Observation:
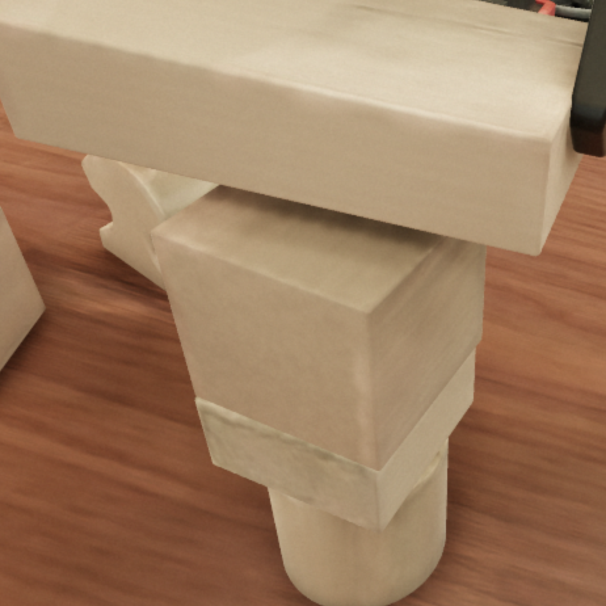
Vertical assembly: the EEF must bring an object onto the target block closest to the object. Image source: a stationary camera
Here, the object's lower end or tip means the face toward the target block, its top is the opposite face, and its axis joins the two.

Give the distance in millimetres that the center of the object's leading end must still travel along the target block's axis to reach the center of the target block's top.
8 mm
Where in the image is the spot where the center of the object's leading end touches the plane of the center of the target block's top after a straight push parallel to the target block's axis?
[335, 193]
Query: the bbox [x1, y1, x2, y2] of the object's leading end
[13, 39, 595, 259]
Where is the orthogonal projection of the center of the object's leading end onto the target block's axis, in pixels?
[327, 147]
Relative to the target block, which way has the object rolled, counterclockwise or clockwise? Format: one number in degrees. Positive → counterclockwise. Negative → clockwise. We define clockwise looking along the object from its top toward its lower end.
8
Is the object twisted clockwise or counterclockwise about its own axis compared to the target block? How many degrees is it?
Counterclockwise, 8 degrees
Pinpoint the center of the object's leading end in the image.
[330, 134]
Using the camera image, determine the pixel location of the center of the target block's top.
[333, 206]
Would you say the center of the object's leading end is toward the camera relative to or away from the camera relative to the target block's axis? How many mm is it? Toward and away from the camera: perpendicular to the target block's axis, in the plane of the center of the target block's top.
Away, 3 mm
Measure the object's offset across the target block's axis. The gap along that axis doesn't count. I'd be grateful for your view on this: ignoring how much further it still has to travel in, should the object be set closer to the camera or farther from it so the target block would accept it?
closer
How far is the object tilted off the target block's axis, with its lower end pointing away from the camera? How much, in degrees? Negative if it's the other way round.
1
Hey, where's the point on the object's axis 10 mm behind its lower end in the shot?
[321, 57]
